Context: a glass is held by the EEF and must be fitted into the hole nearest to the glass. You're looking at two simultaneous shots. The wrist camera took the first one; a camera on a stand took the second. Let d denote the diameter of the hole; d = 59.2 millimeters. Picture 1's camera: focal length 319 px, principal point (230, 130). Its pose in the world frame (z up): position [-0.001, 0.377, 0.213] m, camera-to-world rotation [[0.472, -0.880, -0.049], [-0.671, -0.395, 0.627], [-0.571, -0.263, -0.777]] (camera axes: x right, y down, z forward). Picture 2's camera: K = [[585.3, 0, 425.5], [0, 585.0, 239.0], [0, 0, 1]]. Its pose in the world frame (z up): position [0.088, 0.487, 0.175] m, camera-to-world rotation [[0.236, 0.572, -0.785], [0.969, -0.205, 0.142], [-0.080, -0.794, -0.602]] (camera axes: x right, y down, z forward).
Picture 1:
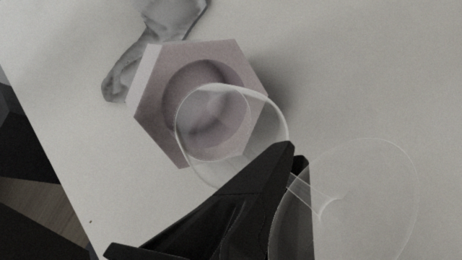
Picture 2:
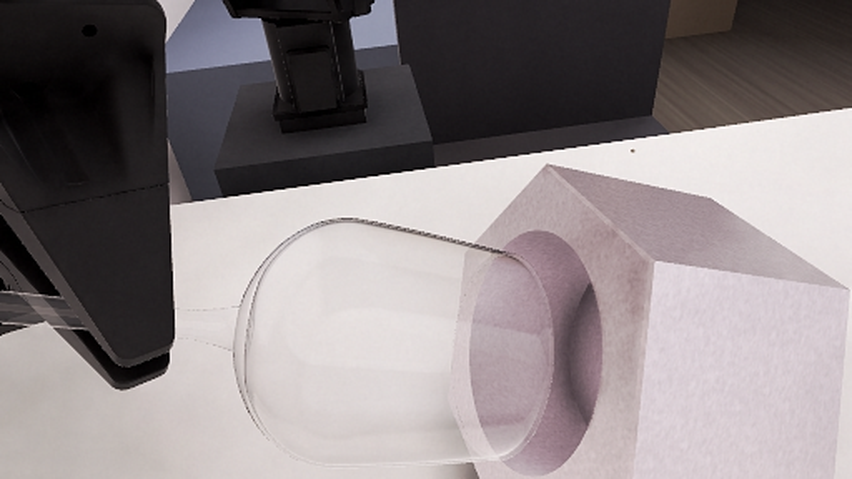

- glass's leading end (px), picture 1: (213, 122)
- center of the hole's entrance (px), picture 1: (206, 105)
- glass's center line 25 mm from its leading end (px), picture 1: (226, 132)
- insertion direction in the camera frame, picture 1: [-0.39, -0.26, 0.89]
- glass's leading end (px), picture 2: (496, 352)
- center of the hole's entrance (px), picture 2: (523, 348)
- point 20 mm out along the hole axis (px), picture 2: (451, 343)
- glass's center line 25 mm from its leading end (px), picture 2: (409, 344)
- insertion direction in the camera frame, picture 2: [0.92, 0.13, 0.37]
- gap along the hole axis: 0.6 mm
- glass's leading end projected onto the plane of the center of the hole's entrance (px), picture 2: (498, 352)
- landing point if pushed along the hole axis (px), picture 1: (212, 122)
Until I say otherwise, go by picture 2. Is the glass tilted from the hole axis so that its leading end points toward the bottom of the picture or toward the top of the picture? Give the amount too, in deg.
1.2 degrees down
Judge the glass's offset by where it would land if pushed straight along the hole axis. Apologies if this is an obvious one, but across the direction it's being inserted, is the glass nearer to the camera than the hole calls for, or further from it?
further
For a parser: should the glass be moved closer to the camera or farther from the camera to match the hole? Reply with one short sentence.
It should be moved closer to the camera.
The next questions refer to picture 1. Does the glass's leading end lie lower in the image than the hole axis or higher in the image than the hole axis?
lower
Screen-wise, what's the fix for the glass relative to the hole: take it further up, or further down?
Take it further up on the screen.
